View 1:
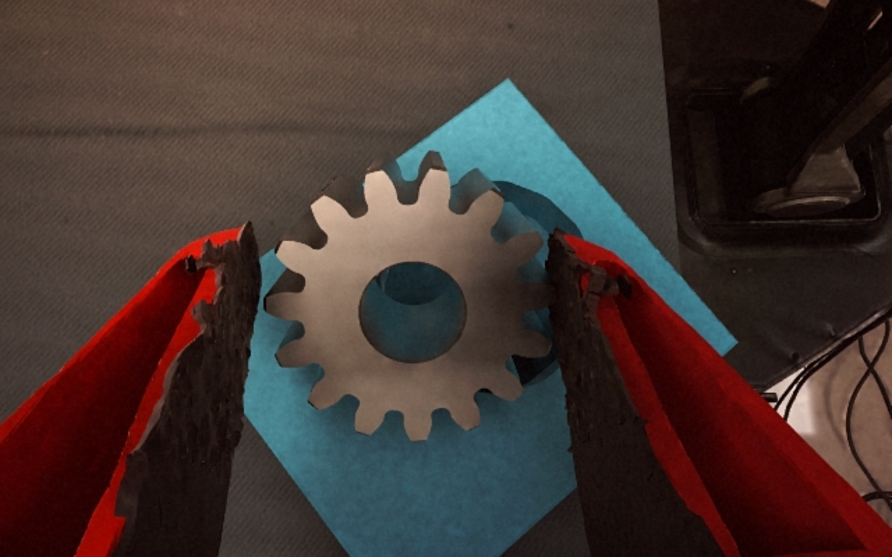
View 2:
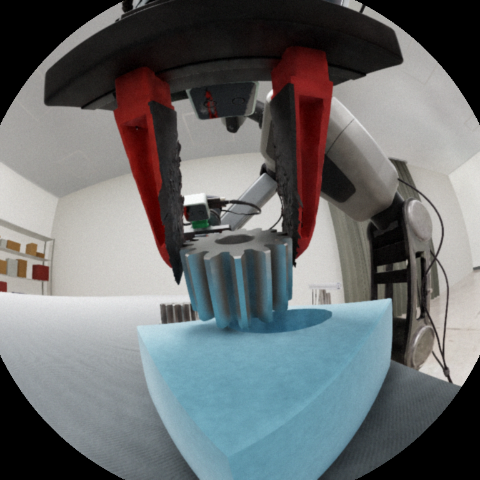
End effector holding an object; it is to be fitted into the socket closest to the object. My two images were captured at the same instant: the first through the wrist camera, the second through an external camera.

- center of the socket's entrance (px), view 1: (490, 282)
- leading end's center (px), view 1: (413, 266)
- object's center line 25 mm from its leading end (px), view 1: (413, 312)
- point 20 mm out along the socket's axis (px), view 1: (505, 261)
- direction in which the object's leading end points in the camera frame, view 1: [-0.05, -0.29, 0.96]
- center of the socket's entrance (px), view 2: (280, 318)
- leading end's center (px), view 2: (241, 297)
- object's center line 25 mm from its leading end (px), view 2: (235, 240)
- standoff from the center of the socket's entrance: 11.0 mm
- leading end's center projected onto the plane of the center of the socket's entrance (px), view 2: (243, 322)
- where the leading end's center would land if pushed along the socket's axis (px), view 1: (413, 277)
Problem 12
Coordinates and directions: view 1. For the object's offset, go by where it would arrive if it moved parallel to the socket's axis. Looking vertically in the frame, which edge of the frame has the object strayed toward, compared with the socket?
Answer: The top edge
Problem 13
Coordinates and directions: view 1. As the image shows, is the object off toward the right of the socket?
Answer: No
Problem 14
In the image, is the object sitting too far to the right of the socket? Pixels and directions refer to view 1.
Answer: No
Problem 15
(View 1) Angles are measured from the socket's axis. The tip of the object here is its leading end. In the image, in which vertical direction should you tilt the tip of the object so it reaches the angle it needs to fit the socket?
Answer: Down
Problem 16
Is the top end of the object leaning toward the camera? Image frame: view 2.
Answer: Yes
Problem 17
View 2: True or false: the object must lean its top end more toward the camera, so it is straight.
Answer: False
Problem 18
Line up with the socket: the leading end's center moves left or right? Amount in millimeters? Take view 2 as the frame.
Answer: right, 15.6 mm
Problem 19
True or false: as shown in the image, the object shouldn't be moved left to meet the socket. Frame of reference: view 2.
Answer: True
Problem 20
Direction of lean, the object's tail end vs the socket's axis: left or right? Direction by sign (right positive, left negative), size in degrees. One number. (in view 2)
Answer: +1
